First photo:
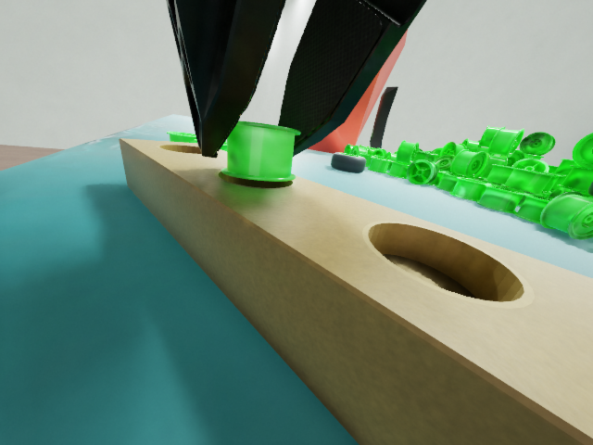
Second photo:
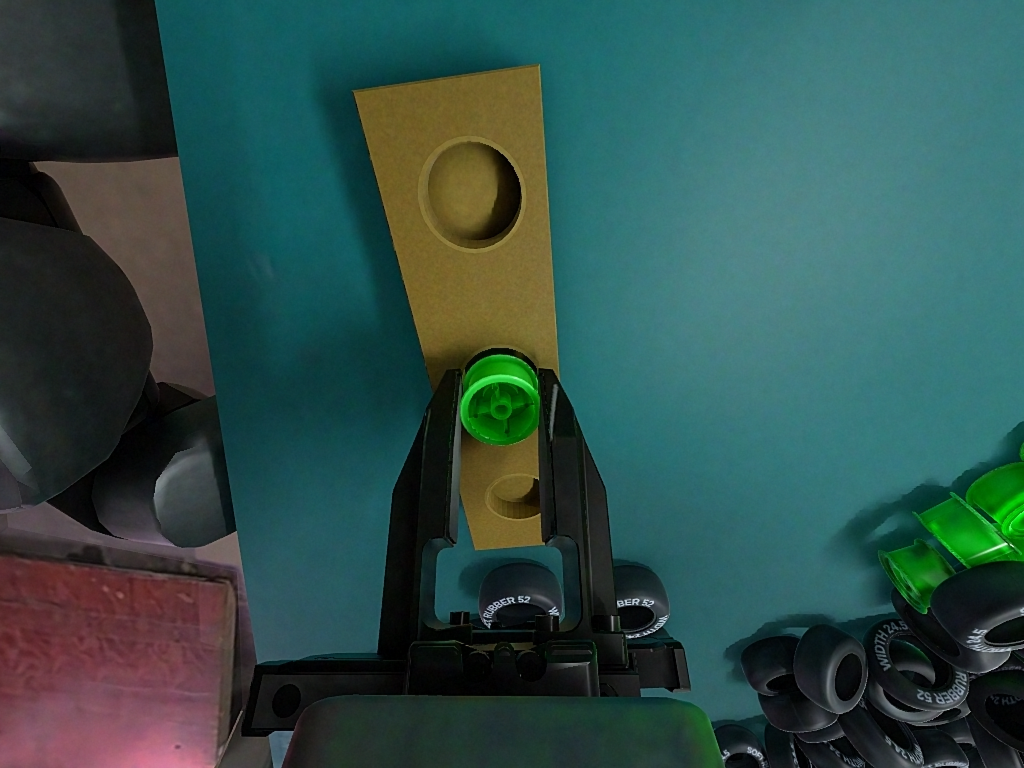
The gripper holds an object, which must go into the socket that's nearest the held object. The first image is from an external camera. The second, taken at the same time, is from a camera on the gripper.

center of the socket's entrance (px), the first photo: (256, 177)
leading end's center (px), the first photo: (259, 175)
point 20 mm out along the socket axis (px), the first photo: (261, 118)
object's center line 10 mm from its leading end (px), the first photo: (261, 146)
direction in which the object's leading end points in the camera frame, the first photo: [-0.11, 0.94, 0.33]
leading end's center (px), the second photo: (500, 388)
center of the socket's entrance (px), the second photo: (500, 381)
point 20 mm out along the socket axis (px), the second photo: (500, 416)
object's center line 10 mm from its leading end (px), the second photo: (501, 402)
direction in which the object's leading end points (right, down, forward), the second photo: [-0.03, -0.47, 0.88]
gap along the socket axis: 1.4 mm
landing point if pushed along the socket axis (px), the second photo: (500, 386)
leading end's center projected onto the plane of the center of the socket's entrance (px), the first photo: (259, 178)
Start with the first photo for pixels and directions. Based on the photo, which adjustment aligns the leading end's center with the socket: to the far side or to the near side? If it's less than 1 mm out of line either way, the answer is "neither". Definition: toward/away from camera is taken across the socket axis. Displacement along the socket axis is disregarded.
far side
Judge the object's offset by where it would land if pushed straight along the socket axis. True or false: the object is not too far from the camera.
True
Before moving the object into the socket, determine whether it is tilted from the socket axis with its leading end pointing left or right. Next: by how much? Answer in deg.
1.7 deg right
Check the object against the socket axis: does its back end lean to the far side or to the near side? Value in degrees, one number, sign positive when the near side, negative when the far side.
-5.1
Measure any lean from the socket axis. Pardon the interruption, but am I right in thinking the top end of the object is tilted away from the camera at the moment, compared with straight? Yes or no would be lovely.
Yes
